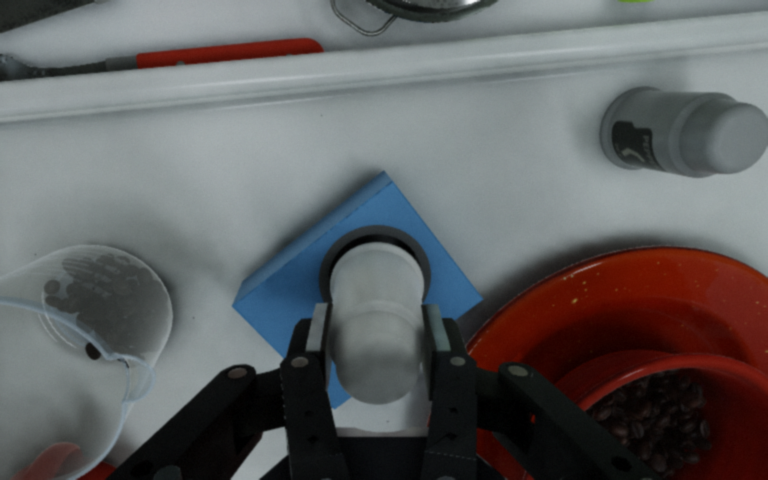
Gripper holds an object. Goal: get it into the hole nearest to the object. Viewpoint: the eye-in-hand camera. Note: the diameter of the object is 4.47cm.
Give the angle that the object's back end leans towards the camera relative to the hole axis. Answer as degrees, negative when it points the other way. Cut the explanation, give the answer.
-2.3
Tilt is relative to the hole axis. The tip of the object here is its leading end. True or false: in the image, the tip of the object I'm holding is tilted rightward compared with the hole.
True
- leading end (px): x=377, y=284
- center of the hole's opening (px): x=375, y=279
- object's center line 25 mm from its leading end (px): x=377, y=310
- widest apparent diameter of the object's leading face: 93 px
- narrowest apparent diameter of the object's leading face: 84 px
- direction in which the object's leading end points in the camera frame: [-0.02, -0.35, 0.94]
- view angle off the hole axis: 22.0 degrees
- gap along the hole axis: 5 mm
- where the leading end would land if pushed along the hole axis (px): x=375, y=280
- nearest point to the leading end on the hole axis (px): x=376, y=283
